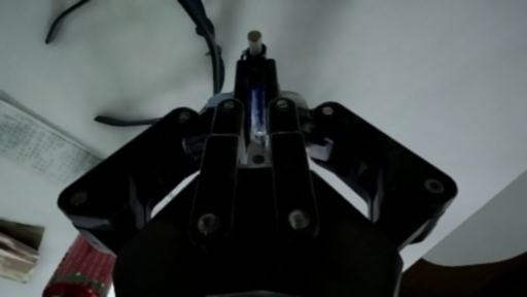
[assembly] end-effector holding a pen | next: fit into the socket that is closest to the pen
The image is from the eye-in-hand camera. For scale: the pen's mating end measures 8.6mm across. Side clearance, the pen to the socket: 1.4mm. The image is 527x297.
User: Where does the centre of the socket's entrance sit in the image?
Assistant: (258, 159)

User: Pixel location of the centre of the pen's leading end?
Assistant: (262, 152)

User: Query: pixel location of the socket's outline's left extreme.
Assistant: (252, 159)

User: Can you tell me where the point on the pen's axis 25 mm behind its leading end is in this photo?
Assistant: (261, 141)

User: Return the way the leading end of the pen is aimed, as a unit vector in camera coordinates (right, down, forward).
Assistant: [0.03, 0.38, 0.92]

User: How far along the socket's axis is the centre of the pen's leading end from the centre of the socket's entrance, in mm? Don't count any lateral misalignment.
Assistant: 3.6 mm

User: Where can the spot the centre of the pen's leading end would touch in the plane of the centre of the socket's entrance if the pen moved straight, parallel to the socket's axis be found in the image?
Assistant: (262, 155)

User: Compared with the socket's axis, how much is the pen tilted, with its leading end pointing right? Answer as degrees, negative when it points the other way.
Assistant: 2

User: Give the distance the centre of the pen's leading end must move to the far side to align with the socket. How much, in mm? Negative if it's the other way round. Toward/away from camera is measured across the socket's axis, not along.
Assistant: -5.0

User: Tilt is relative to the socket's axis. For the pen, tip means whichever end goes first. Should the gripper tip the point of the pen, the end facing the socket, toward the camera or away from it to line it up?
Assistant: Toward the camera

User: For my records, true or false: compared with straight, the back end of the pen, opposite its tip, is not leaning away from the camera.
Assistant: True

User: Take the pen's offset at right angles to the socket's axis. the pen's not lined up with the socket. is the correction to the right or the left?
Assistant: to the left

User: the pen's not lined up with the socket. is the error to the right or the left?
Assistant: to the right
